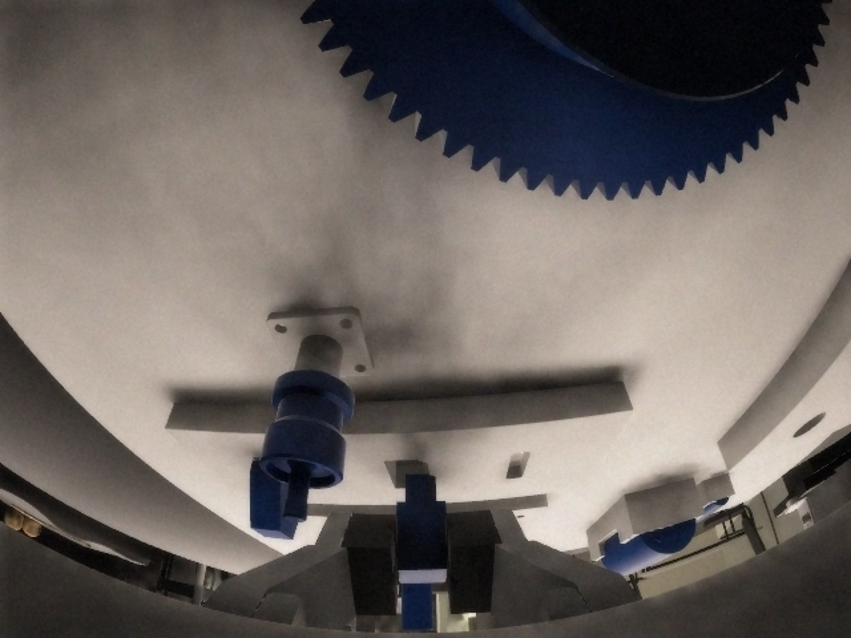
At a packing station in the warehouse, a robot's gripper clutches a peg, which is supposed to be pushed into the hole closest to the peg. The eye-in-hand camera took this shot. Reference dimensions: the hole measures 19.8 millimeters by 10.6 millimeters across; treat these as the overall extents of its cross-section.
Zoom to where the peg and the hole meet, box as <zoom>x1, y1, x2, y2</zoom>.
<zoom>310, 410, 500, 600</zoom>
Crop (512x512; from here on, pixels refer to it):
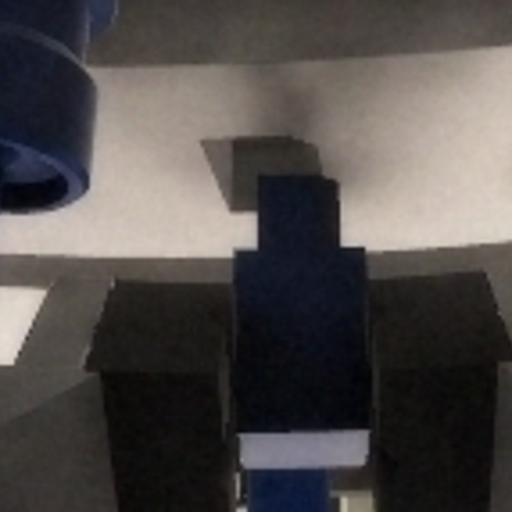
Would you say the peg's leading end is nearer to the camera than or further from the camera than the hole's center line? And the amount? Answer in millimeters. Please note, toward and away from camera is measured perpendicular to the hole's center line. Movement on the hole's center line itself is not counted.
3 mm further
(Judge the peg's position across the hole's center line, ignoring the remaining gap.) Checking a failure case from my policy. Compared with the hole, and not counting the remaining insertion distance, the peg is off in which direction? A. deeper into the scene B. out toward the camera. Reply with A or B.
A
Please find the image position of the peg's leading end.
(298, 206)
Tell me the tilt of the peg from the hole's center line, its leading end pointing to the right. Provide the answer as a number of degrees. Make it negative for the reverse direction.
-0.4
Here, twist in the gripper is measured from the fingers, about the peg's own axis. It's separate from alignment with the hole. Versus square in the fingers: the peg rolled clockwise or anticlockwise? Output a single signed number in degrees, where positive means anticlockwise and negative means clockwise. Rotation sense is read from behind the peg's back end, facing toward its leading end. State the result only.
-0.8
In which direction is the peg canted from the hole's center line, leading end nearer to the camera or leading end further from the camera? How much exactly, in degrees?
1.9 degrees further
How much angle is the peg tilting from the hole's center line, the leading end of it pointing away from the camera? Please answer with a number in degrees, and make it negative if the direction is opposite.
1.9
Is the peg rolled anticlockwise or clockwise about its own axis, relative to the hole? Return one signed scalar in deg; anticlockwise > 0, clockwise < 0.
-4.7
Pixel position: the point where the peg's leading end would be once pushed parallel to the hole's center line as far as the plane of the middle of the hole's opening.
(298, 188)
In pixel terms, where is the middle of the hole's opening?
(268, 178)
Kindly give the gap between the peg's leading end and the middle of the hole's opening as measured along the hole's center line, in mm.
2
